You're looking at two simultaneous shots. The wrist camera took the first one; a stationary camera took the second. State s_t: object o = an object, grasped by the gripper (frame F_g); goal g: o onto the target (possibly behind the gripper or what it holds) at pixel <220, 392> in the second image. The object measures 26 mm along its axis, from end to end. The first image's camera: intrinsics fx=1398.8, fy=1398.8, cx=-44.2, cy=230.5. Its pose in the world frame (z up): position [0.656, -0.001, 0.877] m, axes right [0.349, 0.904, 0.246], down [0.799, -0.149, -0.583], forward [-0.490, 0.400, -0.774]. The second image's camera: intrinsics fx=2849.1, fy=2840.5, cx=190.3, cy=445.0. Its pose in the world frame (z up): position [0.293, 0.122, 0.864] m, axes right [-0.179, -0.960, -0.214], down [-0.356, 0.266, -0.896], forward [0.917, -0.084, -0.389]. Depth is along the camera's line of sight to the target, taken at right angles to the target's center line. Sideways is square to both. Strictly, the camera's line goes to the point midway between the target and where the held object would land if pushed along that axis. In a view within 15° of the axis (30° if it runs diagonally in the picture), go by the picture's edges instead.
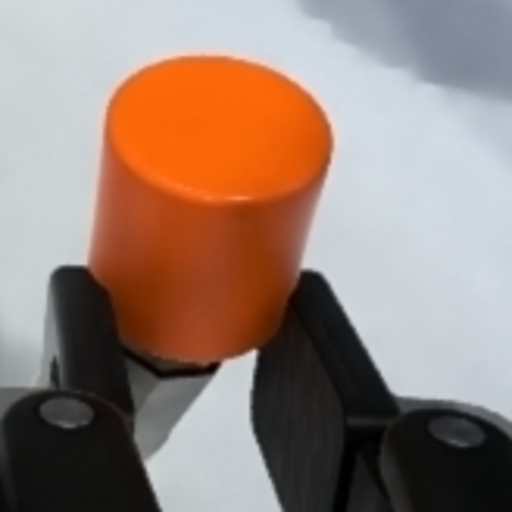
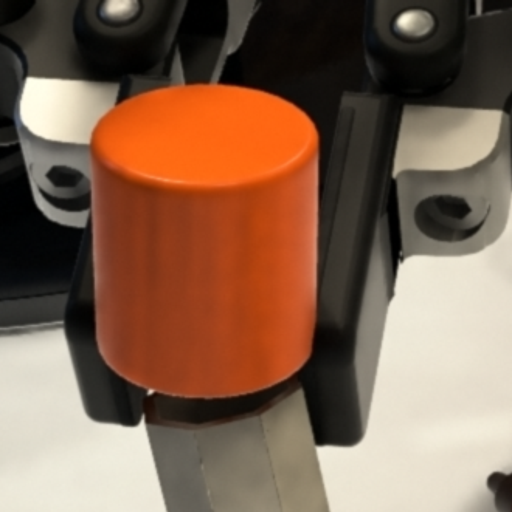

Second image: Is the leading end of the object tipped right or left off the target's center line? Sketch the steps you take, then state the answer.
Leading end at (206, 343)
20 mm back along its center line: (204, 185)
If it were straight, that would be at (167, 176)
The difference has a component of 34.3 px right
At about 9.25 px/mm, that's 34.3 / 9.25 = 3.7 mm
Its rear end leans asin(3.7 / 20) = 11° that way, so its leading end points left
Answer: Left
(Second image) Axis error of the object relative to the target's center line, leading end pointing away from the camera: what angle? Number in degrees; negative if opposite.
+11
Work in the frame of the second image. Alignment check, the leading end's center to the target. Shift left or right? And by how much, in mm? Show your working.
Leading end at (206, 343), target at (220, 392)
Gap along the axis ≈ 6.1 mm
Pushed straight on, it lands at (217, 392)
Its miss has a component of 2.2 px left
Scale that way ≈ 8.91 px/mm
Offset = 2.2 / 8.91 = 0.2 mm
Answer: 0.2 mm right
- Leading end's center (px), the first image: (186, 288)
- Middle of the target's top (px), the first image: (166, 314)
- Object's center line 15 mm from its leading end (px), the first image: (204, 198)
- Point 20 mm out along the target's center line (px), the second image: (181, 228)
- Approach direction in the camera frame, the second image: [0.21, 0.90, 0.39]
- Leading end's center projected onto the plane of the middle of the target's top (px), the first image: (168, 315)
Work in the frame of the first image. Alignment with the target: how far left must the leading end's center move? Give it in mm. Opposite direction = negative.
+0.3
